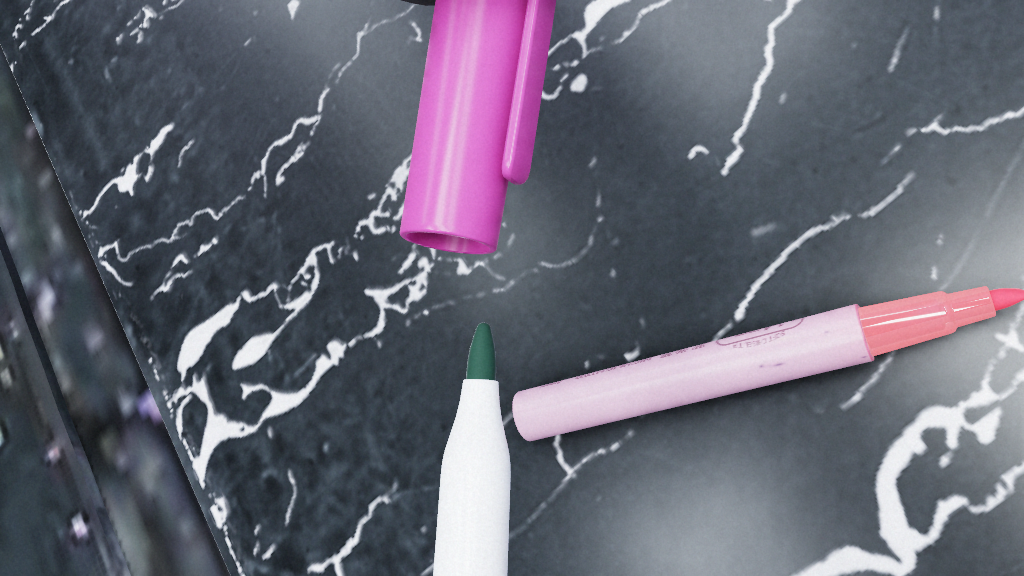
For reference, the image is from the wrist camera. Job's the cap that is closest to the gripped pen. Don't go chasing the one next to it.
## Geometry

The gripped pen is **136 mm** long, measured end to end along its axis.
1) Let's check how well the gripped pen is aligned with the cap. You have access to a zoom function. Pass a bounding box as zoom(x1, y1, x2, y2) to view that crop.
zoom(260, 116, 720, 576)
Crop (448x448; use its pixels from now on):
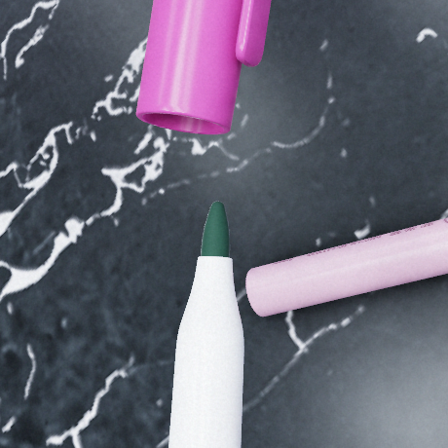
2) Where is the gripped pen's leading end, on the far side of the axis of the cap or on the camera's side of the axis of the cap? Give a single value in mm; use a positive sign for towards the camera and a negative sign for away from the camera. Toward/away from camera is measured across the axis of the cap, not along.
-9
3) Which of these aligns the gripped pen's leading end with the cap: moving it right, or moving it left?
Left
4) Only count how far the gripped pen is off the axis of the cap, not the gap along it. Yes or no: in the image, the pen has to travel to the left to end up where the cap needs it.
Yes
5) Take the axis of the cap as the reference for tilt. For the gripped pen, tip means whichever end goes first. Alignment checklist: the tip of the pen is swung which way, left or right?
left
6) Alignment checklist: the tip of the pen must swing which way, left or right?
right
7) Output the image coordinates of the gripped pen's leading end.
(218, 201)
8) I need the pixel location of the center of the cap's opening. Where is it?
(183, 123)
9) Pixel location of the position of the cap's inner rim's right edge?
(224, 130)
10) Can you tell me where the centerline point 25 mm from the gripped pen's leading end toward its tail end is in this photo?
(206, 413)
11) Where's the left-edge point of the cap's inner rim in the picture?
(142, 117)
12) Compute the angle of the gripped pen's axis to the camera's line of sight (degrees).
82.9°
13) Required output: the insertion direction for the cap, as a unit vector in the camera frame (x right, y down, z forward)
[0.15, -0.98, 0.14]
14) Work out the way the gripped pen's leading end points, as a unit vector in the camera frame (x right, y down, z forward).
[0.05, -0.99, 0.16]
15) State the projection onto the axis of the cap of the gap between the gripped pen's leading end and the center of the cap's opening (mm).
7 mm
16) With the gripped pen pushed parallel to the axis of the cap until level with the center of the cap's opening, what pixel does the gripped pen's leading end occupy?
(226, 143)
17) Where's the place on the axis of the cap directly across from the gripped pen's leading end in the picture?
(173, 185)
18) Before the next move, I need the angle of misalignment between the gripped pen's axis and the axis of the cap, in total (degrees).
5.6°
